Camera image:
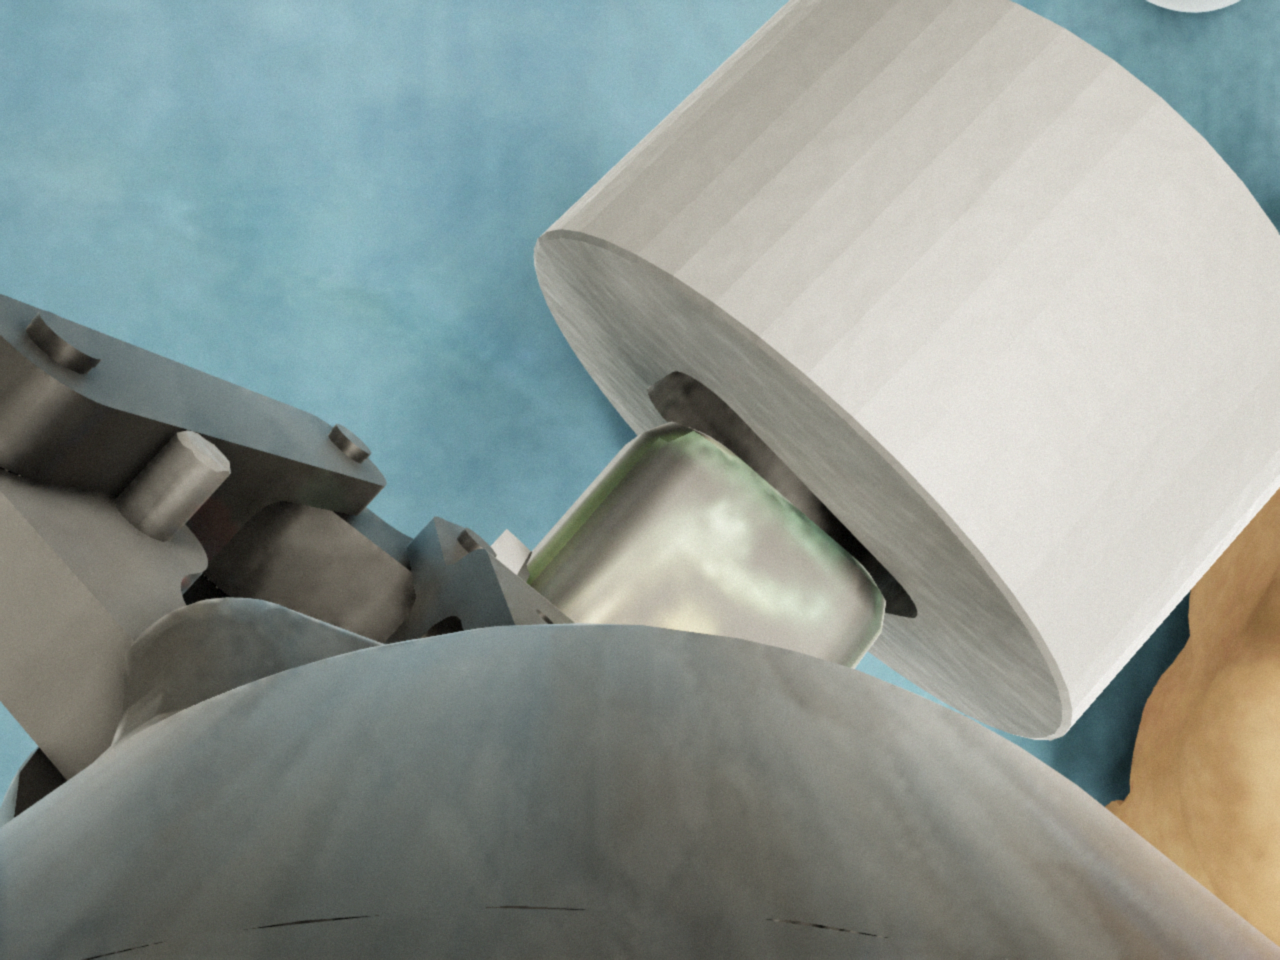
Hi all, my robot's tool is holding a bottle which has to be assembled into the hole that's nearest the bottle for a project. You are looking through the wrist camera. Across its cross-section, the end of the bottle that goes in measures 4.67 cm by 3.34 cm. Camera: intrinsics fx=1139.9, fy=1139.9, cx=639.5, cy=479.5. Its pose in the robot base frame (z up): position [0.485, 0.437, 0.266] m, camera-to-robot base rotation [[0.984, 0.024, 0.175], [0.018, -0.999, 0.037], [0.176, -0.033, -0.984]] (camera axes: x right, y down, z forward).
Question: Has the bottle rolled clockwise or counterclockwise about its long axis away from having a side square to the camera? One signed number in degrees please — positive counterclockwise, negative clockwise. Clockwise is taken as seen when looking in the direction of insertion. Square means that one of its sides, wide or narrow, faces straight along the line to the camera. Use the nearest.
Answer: -10
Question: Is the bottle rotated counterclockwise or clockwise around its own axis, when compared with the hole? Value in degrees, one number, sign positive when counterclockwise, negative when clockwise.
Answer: 2
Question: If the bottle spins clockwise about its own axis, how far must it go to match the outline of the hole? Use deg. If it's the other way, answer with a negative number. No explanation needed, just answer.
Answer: 2
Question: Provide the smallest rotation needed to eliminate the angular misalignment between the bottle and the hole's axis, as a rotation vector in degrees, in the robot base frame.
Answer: [1, -1, -5]
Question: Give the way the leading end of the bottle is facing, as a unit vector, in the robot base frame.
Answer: [0.63, 0.77, -0.03]
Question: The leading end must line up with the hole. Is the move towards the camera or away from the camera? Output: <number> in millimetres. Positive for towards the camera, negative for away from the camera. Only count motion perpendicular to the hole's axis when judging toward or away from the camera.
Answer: -3.8
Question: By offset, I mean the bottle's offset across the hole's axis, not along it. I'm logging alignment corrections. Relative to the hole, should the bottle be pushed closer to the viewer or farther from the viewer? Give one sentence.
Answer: It should be pushed farther from the viewer.
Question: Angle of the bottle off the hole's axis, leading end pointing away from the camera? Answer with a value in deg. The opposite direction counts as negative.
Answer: 1
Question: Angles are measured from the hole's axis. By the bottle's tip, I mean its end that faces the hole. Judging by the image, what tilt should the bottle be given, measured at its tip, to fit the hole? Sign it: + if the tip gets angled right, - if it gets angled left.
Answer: 5°
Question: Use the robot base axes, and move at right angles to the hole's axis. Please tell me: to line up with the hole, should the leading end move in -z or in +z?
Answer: -z
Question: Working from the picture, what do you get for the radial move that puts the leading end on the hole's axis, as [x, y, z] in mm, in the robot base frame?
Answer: [0.2, -0.2, -3.8]
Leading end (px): [766, 511]
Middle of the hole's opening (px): [775, 497]
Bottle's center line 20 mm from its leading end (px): [685, 612]
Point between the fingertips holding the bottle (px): [597, 709]
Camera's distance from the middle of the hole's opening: 18.1 cm
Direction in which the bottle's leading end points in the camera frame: [0.63, -0.76, 0.17]
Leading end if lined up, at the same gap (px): [760, 513]
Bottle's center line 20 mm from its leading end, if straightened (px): [676, 604]
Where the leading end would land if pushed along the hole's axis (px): [781, 496]
